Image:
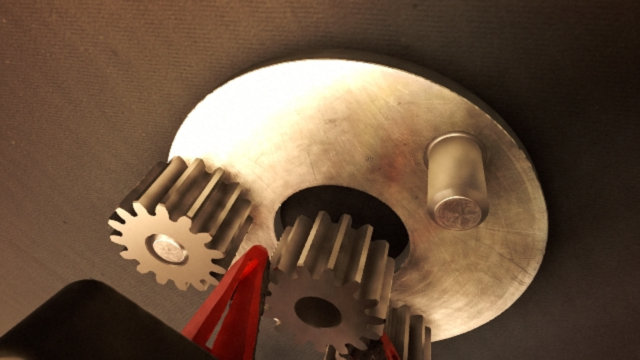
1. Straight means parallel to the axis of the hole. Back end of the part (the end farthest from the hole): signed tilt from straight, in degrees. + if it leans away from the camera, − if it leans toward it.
-2.7°
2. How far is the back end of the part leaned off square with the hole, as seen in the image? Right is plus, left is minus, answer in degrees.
-2.5°
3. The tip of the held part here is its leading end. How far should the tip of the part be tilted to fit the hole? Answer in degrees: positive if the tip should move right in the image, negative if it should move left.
-2.5°
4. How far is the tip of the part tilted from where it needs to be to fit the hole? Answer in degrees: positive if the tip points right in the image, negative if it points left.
+2.5°
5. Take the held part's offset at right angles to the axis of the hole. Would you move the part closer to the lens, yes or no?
Yes
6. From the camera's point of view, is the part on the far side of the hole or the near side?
The far side
